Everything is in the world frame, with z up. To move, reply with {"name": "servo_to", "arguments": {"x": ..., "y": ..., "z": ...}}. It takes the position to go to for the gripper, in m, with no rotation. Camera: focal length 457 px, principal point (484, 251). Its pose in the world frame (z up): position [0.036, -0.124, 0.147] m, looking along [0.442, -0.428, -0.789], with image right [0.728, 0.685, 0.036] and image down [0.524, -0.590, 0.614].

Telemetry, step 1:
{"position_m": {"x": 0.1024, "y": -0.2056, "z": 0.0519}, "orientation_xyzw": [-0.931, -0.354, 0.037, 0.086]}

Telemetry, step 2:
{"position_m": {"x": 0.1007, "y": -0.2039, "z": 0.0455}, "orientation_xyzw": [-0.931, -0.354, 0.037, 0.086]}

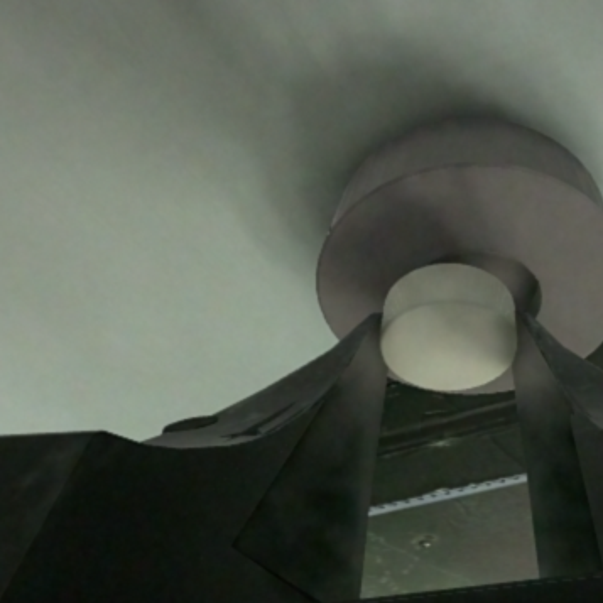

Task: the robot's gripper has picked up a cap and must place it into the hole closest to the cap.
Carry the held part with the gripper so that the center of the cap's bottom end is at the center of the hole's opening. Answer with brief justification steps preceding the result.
Now at {"x": 0.1007, "y": -0.2039, "z": 0.0455}
Move by {"x": 0.0079, "y": 0.0038, "z": -0.0071}
x: 0.1007 + 0.0079 = 0.1086
y: -0.2039 + 0.0038 = -0.2001
z: 0.0455 - 0.0071 = 0.0384
Final answer: {"name": "servo_to", "arguments": {"x": 0.1086, "y": -0.2001, "z": 0.0384}}
